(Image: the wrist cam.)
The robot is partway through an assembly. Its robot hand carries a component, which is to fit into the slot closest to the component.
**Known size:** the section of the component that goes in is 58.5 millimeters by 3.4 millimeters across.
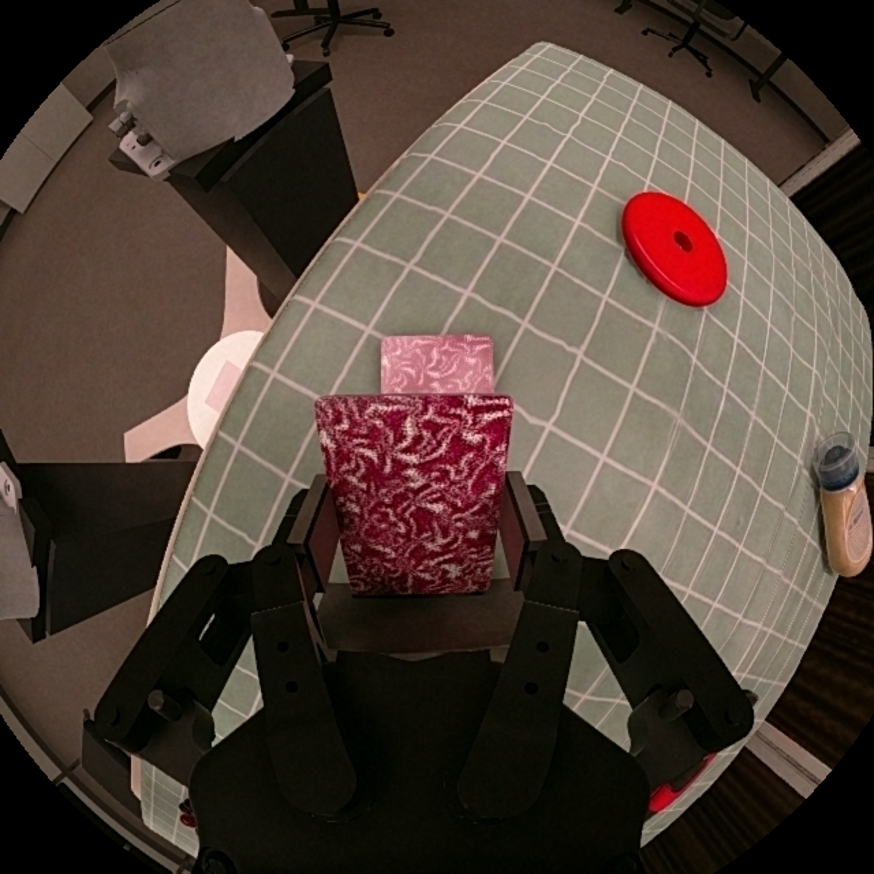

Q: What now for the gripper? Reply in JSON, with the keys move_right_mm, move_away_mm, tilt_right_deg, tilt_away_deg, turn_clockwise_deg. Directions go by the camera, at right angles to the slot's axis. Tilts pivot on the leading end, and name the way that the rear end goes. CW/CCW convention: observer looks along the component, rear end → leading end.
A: {"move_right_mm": -0.4, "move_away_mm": 3.2, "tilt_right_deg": 0, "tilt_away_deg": 15, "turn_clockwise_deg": 0}

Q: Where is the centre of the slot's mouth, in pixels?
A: (420, 594)

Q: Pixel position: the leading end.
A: (421, 592)

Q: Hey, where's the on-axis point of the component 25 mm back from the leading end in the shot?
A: (419, 553)

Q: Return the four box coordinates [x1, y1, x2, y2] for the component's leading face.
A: [355, 587, 486, 595]

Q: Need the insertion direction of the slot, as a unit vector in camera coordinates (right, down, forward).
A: [0.01, 0.97, 0.22]

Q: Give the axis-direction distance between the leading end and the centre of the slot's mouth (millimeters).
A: 4

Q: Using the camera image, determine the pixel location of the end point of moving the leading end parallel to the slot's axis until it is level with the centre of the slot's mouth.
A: (421, 599)

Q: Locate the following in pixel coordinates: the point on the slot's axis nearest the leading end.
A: (420, 588)
